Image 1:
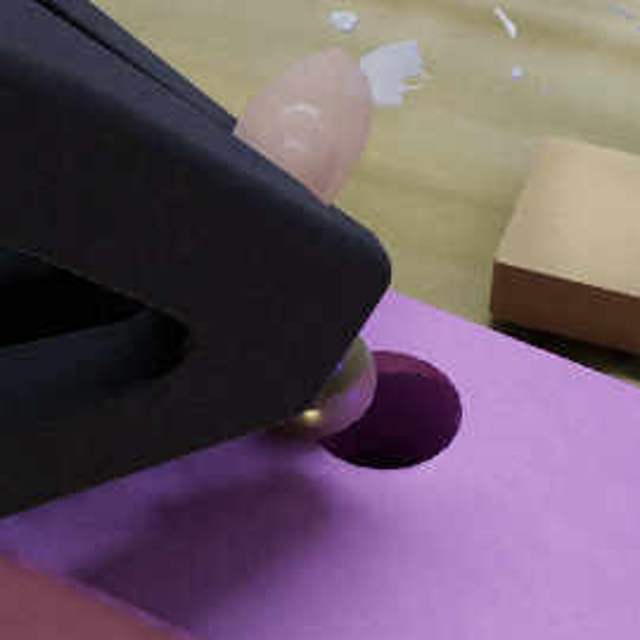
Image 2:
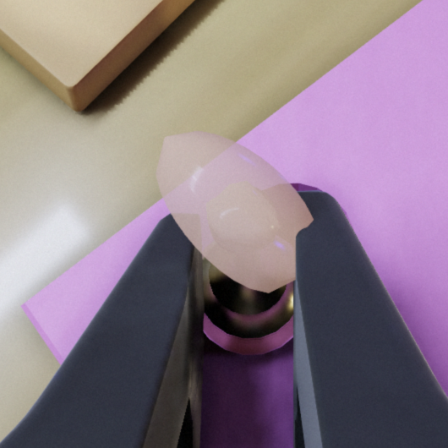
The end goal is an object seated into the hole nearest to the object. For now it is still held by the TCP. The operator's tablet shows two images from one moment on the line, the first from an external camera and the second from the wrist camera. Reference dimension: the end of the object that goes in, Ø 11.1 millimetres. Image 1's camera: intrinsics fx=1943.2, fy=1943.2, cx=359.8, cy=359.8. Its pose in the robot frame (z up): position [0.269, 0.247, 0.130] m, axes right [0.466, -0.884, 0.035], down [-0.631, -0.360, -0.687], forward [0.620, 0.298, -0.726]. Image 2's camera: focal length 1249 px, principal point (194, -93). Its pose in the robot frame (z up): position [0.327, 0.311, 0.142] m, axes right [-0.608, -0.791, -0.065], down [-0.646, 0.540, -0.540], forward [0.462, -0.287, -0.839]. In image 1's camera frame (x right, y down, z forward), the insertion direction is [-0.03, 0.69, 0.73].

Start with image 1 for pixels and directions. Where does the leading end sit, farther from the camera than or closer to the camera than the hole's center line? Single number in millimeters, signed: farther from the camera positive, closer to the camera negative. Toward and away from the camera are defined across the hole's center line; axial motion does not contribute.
1.7
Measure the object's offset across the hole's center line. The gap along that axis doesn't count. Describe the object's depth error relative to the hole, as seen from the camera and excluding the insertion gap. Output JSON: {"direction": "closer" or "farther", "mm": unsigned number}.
{"direction": "farther", "mm": 1.7}
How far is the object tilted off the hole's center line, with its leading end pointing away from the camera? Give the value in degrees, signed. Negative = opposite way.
1
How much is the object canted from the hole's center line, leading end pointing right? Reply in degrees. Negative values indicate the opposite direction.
1
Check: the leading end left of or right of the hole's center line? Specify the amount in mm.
6.2 mm left
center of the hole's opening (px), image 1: (382, 408)
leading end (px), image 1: (299, 385)
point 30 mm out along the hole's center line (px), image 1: (403, 87)
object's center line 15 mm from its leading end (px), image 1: (298, 239)
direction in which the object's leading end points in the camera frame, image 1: [-0.02, 0.68, 0.73]
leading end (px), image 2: (250, 293)
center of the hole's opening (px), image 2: (293, 242)
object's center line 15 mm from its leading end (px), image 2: (245, 246)
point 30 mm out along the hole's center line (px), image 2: (294, 117)
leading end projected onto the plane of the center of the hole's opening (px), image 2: (250, 294)
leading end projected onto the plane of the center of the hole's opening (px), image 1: (299, 388)
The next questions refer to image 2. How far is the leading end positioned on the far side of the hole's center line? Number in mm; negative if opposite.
-4.8
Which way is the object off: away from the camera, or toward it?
toward
